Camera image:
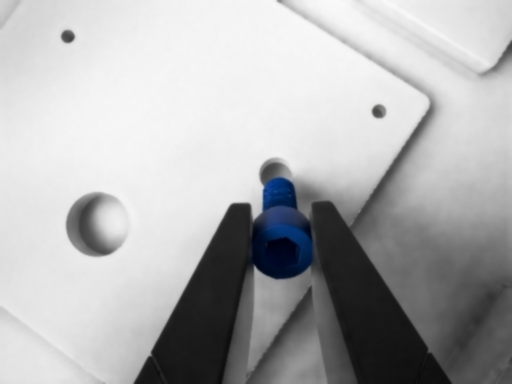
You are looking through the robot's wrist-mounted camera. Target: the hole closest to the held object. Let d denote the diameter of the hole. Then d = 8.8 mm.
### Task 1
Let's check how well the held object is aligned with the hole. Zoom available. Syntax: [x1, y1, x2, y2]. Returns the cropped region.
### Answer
[150, 80, 340, 270]
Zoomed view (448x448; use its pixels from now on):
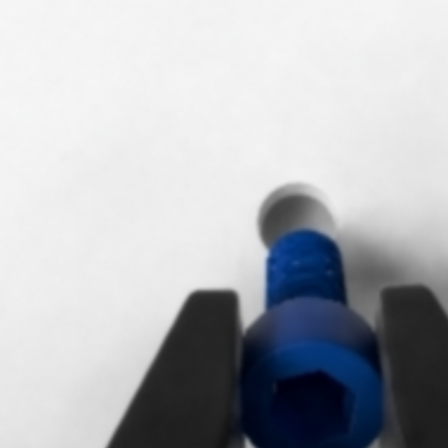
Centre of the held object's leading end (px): (304, 262)
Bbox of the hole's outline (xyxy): [258, 183, 338, 261]

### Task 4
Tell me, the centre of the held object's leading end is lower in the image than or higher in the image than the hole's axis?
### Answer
Lower
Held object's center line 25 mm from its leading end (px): (311, 388)
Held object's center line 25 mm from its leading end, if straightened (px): (305, 239)
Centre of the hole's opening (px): (298, 222)
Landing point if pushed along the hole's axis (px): (303, 265)

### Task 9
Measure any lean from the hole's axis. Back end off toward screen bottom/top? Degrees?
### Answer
Toward screen bottom, 29.4°

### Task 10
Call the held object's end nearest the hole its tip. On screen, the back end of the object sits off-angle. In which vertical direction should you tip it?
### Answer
Up
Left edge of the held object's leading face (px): (265, 262)
